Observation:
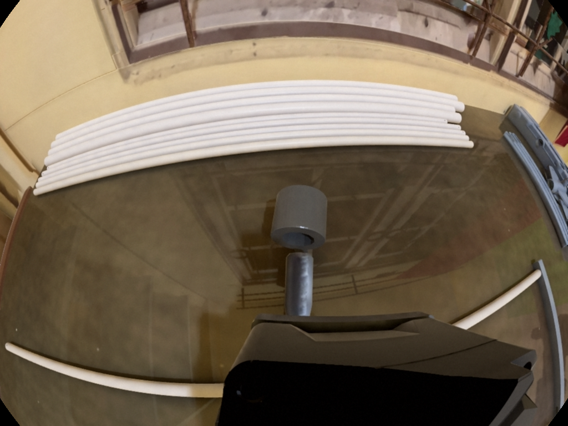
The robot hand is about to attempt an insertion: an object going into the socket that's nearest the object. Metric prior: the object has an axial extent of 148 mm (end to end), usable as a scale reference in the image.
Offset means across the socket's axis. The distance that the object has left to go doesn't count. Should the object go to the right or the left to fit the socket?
It should go to the left.

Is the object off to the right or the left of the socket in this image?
The right

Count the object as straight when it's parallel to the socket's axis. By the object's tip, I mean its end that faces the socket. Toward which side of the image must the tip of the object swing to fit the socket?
Right

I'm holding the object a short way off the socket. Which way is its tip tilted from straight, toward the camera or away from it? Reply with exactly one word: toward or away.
toward

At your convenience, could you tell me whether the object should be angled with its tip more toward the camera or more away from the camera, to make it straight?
Away
